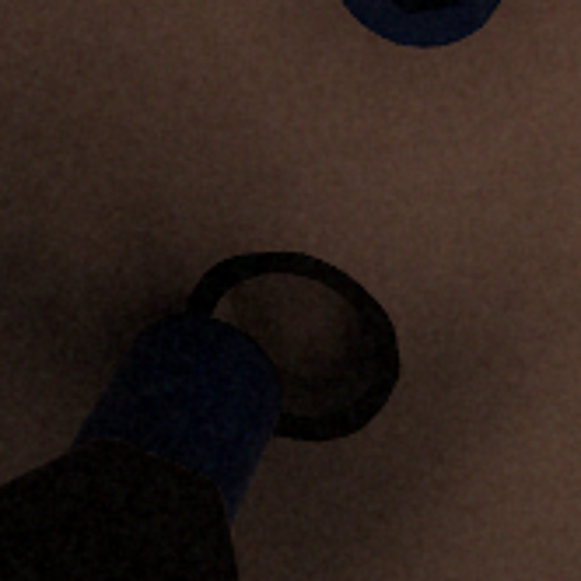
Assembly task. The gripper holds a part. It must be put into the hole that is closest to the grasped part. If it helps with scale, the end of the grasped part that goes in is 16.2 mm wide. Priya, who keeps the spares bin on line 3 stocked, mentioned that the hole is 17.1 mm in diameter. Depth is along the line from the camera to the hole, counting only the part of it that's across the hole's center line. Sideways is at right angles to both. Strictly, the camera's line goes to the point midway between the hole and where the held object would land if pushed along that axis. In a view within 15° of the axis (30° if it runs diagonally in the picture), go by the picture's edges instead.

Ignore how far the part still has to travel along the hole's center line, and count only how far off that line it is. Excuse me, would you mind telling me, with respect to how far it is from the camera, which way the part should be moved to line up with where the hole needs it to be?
Nearer the camera

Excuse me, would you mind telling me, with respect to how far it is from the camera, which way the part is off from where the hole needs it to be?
Too far from the camera

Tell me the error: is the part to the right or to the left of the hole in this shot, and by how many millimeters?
To the left, 6.1 millimeters

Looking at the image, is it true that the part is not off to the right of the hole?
Yes
